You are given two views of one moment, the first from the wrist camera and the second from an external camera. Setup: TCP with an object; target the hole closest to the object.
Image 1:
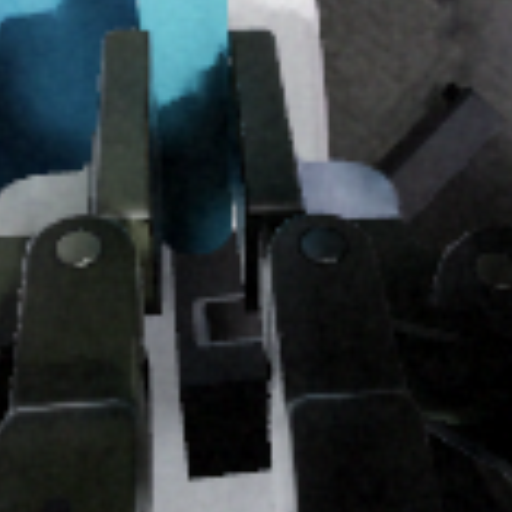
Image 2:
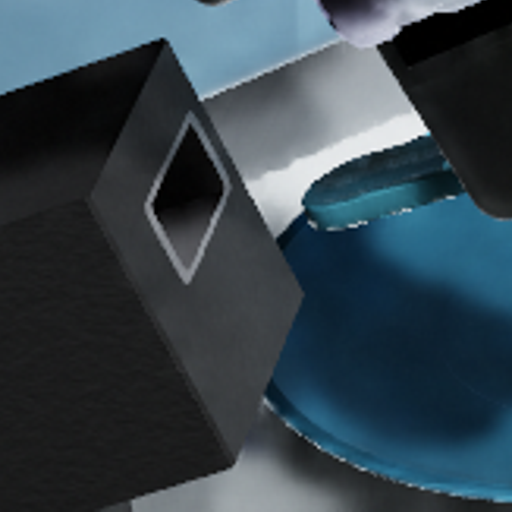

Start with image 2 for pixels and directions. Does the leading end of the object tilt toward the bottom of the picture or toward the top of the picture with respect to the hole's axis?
up
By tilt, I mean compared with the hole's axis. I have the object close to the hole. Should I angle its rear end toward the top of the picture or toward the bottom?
Top
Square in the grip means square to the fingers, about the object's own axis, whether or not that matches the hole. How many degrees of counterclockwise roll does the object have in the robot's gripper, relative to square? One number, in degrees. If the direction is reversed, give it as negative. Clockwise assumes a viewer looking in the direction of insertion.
-3
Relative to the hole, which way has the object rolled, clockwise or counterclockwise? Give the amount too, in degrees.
clockwise, 4°
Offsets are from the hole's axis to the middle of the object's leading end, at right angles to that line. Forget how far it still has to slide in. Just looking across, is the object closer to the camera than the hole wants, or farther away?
farther away
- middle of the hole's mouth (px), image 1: (258, 316)
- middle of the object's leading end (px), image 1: (196, 250)
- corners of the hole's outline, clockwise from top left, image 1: (202, 301), (308, 291), (316, 331), (205, 342)
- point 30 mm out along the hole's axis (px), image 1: (256, 186)
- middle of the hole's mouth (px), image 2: (188, 196)
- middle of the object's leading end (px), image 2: (307, 205)
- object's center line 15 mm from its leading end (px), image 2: (428, 169)
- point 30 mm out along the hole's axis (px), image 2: (432, 114)
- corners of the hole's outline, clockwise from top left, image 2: (190, 120), (226, 187), (187, 275), (149, 206)
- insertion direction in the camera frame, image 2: [-0.86, 0.30, 0.40]
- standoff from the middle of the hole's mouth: 7.5 mm
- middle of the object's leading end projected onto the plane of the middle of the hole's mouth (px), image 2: (248, 224)
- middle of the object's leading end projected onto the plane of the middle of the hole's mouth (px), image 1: (198, 279)
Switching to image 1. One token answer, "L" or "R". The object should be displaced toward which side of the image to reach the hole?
R
